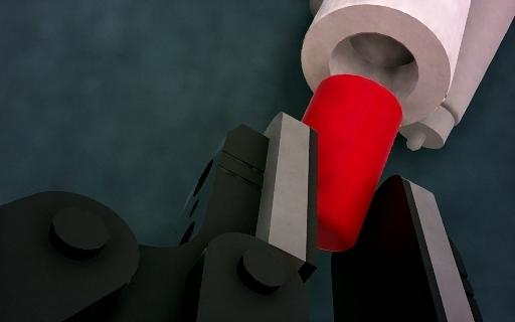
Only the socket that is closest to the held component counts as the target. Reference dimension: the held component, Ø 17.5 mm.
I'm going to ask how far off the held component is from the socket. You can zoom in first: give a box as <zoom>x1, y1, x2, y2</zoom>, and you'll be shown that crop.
<zoom>225, 0, 515, 290</zoom>
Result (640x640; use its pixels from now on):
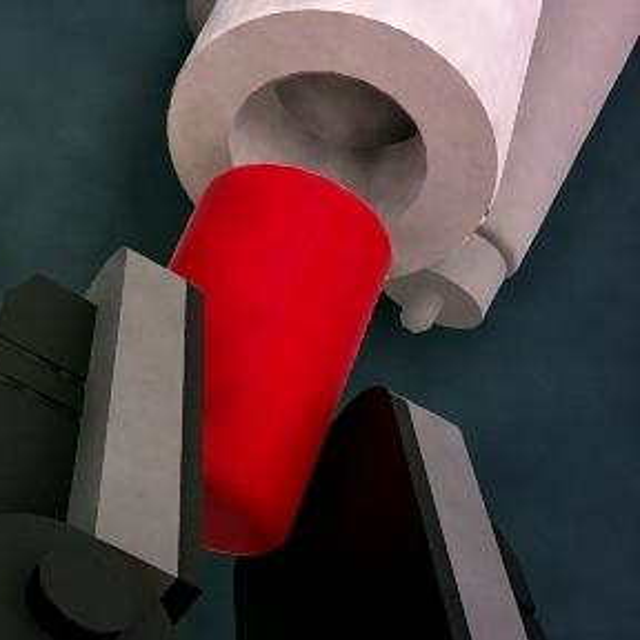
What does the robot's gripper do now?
Tilt the held component's tail end 16.7° closer to the camera, pivoting on its leading end. Then slide it straight in.
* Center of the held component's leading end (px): (299, 220)
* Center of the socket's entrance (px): (326, 156)
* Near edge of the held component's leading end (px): (318, 166)
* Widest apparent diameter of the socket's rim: 200 px
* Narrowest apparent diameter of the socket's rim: 158 px
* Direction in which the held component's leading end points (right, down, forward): [0.40, -0.83, 0.39]
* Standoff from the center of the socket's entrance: 9.6 mm
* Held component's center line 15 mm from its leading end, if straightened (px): (255, 336)
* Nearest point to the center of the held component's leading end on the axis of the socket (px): (301, 221)
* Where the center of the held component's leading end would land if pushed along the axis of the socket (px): (324, 155)
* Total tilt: 16.7°
